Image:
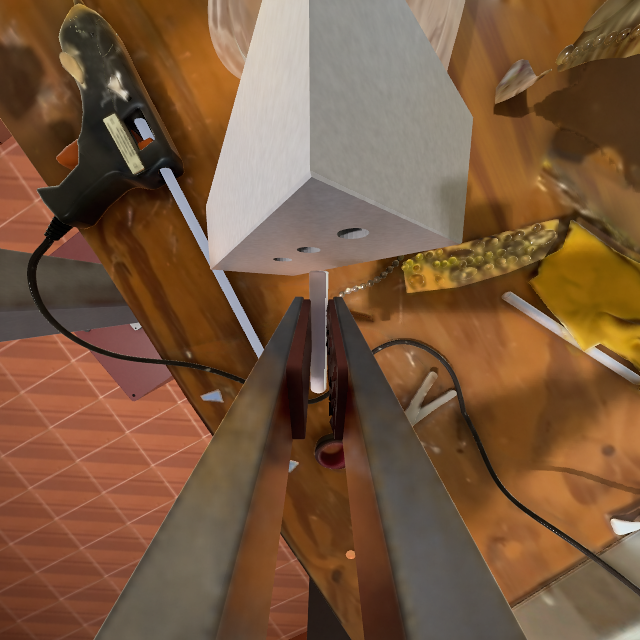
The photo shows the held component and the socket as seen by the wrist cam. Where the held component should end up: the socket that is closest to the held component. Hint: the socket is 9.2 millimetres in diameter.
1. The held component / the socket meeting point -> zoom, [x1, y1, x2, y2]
[270, 220, 400, 350]
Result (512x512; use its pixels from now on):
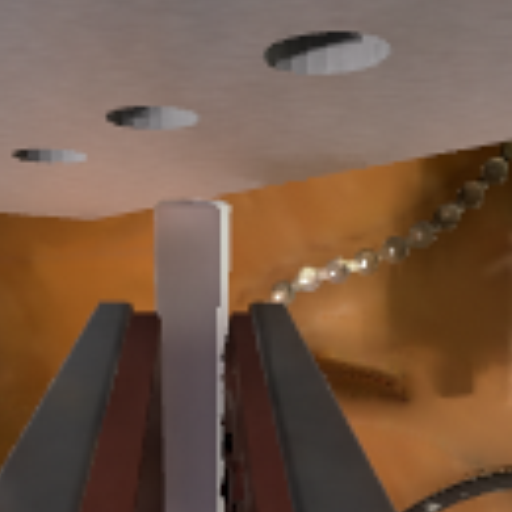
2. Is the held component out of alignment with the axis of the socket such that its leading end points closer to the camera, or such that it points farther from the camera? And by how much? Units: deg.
Closer, 12°
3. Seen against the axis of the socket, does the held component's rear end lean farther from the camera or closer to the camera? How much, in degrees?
Farther, 12°
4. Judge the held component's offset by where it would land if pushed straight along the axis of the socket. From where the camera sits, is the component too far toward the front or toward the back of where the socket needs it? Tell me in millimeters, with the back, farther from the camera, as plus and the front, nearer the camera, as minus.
-3 mm
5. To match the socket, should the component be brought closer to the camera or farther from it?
Farther
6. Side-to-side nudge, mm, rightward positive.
-4 mm
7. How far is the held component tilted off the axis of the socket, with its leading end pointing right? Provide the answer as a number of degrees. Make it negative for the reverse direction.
0
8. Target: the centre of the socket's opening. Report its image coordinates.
(152, 118)
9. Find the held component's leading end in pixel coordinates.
(191, 201)
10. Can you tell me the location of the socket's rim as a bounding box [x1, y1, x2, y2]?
[105, 106, 199, 129]
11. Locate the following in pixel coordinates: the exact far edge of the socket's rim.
(153, 129)
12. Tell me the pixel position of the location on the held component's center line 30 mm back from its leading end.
(191, 485)
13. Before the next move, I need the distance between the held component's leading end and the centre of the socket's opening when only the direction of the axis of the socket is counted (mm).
8 mm
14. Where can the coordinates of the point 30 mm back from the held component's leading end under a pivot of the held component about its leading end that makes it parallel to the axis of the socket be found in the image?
(191, 507)
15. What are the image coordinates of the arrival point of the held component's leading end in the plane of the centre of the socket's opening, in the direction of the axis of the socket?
(191, 110)
